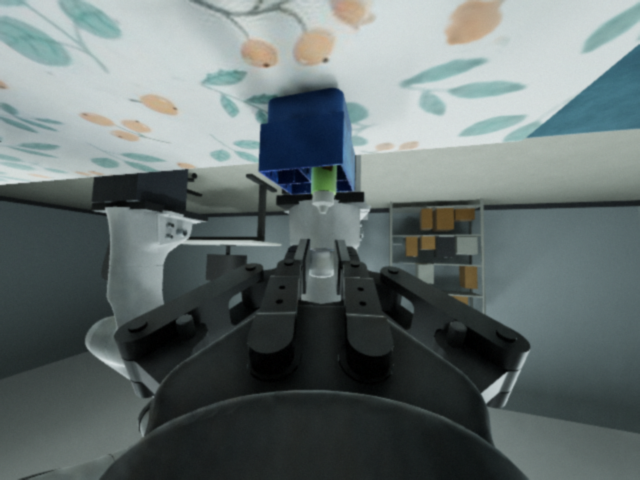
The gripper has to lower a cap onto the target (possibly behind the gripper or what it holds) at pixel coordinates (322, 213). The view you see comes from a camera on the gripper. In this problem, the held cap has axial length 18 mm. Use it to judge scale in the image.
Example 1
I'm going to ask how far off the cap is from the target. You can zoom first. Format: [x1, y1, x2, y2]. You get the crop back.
[260, 180, 370, 290]
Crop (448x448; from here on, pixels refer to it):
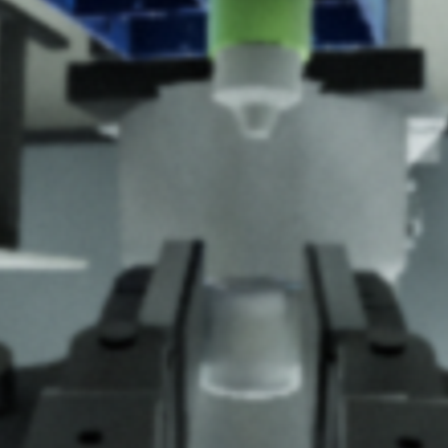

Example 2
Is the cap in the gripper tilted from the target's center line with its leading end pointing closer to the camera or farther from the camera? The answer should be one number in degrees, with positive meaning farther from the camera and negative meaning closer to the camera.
-9

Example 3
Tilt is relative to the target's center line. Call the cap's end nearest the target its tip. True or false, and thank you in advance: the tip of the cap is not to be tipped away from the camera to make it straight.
False

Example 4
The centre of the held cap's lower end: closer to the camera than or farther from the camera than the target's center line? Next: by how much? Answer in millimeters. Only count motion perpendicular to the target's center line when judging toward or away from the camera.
Unclear from this view: probably between 8 mm closer and 8 mm farther. I'd look again from closer, or from another side.

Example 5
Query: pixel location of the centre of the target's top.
(256, 134)

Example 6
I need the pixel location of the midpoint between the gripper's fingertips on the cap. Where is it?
(252, 309)

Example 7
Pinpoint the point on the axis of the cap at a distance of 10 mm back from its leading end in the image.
(251, 338)

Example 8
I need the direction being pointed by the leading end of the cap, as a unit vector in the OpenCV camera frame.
[0.02, -1.00, -0.09]

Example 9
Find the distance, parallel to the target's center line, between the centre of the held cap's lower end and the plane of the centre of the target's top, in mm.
26 mm

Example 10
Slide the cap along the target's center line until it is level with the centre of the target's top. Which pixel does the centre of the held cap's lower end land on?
(255, 138)
